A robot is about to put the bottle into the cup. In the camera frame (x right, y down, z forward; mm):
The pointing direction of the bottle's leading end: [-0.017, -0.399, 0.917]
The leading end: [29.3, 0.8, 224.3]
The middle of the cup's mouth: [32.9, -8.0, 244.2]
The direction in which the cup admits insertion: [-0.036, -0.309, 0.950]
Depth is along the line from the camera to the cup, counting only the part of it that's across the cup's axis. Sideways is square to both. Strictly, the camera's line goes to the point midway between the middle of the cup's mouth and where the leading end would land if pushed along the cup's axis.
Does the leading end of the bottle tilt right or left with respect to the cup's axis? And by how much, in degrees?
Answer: right, 4°

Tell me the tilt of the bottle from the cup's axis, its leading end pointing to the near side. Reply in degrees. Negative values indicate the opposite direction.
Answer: 4

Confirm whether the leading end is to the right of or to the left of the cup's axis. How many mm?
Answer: left, 4.9 mm
